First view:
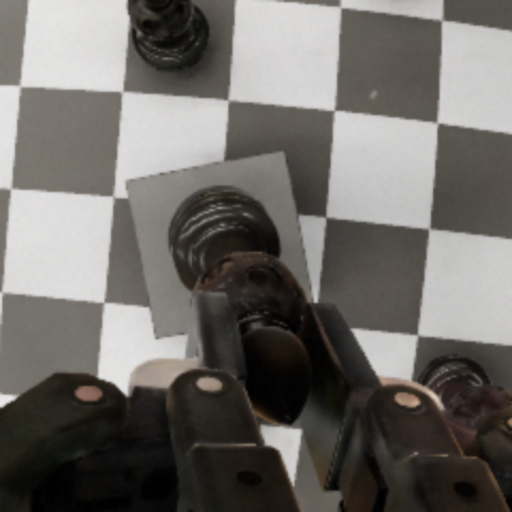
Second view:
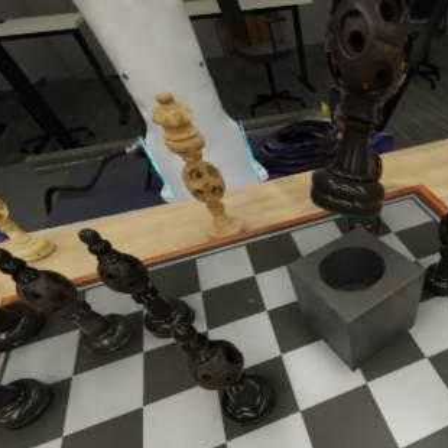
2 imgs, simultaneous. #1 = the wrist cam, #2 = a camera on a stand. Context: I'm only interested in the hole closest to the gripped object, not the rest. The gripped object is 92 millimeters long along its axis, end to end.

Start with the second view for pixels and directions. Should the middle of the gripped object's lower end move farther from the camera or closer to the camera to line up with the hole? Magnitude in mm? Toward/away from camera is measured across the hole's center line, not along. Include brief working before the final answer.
Leading end at (345, 207), hole at (351, 267)
Gap along the axis ≈ 31.6 mm
Pushed straight in, it lands at (350, 267)
Its miss has a component of 0.0 px closer to the camera
Scale that way ≈ 1.32 px/mm
Offset = 0.0 / 1.32 = 0.0 mm
=> 0.0 mm

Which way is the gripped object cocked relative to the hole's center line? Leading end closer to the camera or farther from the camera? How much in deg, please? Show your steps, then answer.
If it were straight, the gripped object would be seen about 61° from end-on
It's seen about 77° from end-on
Its tail end leans 77 - 61 = 16° farther from the camera, so its leading end points closer to the camera
=> closer, 16°
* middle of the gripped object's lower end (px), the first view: (221, 240)
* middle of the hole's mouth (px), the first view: (222, 240)
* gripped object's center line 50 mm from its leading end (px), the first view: (249, 321)
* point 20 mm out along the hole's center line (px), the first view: (221, 241)
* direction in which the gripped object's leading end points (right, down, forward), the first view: [0.02, -0.42, 0.91]
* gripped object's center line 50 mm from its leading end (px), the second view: (374, 27)
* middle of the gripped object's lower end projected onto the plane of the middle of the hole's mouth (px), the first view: (222, 239)

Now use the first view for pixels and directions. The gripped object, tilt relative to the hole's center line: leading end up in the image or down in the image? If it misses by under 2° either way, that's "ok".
up
